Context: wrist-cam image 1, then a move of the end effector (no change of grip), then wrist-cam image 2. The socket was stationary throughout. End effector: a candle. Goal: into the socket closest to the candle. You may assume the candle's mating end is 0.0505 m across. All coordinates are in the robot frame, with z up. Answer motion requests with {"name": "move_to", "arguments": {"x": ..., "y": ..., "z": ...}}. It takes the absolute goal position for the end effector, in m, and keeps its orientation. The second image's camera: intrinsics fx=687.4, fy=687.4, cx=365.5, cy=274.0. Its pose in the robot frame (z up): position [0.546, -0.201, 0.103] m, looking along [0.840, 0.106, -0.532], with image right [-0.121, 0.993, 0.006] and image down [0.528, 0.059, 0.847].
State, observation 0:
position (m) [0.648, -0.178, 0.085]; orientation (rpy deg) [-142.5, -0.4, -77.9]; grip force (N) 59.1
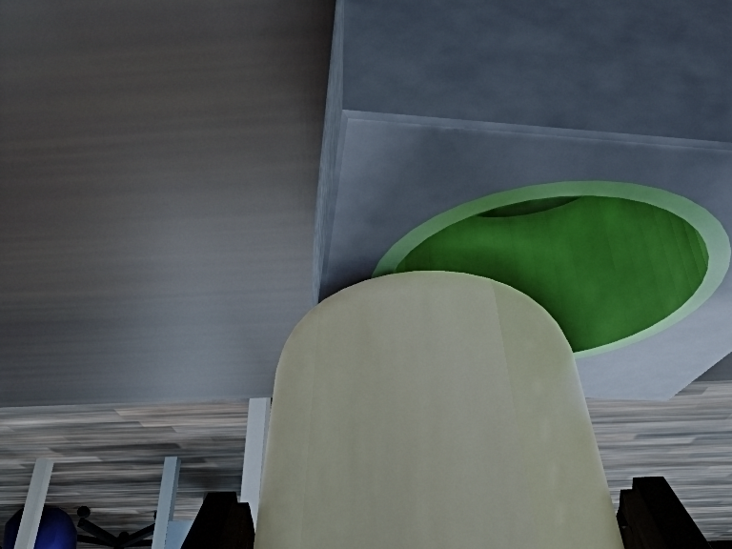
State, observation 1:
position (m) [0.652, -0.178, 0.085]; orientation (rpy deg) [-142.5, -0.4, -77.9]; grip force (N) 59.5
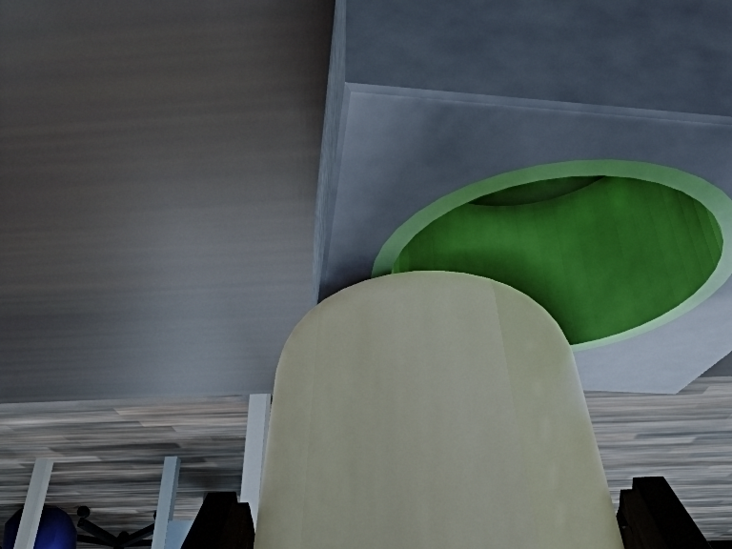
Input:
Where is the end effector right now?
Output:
[0.652, -0.178, 0.085]
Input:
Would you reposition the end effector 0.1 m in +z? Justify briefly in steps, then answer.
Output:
Now at [0.652, -0.178, 0.085]
Move by [0.000, 0.000, 0.100]
x: 0.652 + 0.000 = 0.652
y: -0.178 + 0.000 = -0.178
z: 0.085 + 0.100 = 0.185
=> {"name": "move_to", "arguments": {"x": 0.652, "y": -0.178, "z": 0.185}}
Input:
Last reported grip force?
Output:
59.5 N
